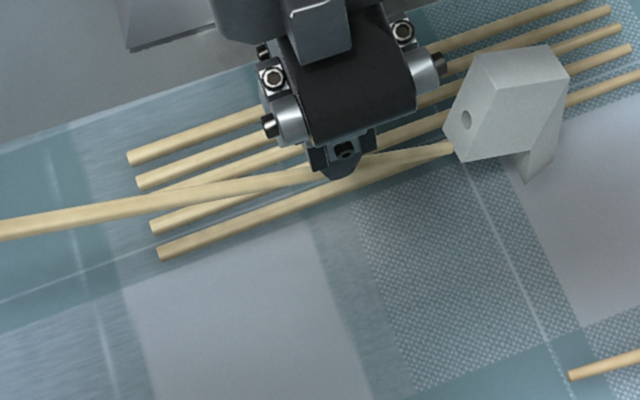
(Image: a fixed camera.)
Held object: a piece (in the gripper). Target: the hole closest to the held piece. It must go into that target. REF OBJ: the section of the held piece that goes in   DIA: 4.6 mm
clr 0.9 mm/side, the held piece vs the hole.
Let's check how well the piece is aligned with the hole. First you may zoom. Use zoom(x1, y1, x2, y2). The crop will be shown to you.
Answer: zoom(370, 90, 500, 220)
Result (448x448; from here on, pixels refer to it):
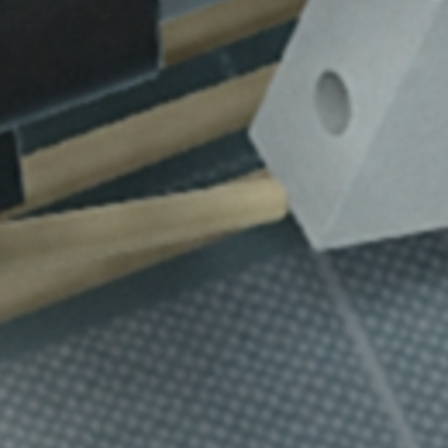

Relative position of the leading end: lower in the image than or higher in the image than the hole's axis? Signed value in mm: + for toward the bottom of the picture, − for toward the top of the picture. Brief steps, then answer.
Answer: Leading end at [281, 198], hole at [332, 103]
Gap along the axis ≈ 7.7 mm
Pushed straight in, it lands at [349, 185]
Its miss has a component of 84.2 px toward the bottom of the picture
Scale that way ≈ 10.25 px/mm
Offset = 84.2 / 10.25 = 8.2 mm
Answer: 8.2

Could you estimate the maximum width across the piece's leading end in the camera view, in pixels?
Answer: 43 px

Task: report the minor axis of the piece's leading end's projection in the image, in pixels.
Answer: 21 px

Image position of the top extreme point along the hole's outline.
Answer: [327, 70]

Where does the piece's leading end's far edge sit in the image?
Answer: [271, 199]

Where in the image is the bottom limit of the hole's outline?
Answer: [338, 135]

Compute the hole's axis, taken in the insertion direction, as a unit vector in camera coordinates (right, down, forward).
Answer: [0.90, -0.17, 0.40]

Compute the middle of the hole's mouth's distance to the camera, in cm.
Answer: 39.6 cm

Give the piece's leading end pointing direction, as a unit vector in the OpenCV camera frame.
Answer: [0.91, -0.18, 0.37]
